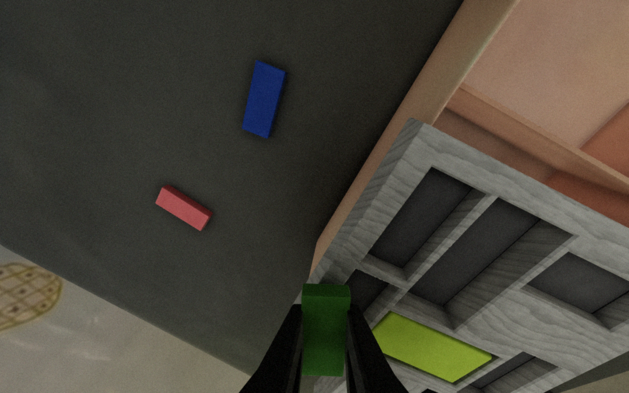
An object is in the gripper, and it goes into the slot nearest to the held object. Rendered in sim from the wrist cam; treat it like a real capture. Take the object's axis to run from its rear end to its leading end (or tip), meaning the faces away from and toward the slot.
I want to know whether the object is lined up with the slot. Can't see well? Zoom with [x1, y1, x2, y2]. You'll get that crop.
[180, 143, 430, 393]
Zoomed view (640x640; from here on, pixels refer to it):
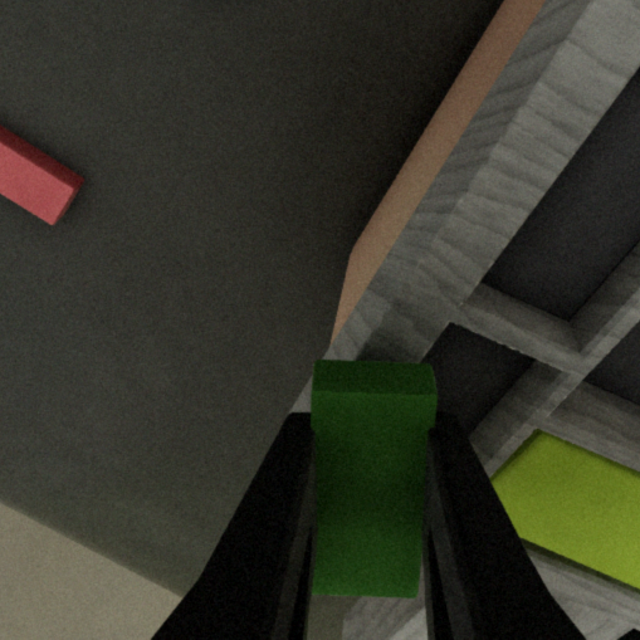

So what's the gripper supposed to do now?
Tilt the object's rear end 5.9° left and 7.8° away from the camera, pivoting on its leading end. Twist it 23.4° clockwise, as seen from its rear end. Shift the object 12.9 mm right. Then push it straight in.

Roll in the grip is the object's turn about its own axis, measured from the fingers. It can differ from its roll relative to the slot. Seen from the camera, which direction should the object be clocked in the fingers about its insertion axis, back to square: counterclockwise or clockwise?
counterclockwise

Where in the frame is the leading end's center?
(367, 463)

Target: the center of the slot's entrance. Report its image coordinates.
(441, 430)

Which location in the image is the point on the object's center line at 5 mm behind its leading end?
(368, 489)

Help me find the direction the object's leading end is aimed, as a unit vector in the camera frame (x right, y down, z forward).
[0.01, -0.30, 0.95]

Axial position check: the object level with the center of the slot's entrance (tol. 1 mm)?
no

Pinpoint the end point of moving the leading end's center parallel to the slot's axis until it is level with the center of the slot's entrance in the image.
(370, 423)

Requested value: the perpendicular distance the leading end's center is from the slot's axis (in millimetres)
12.9 mm
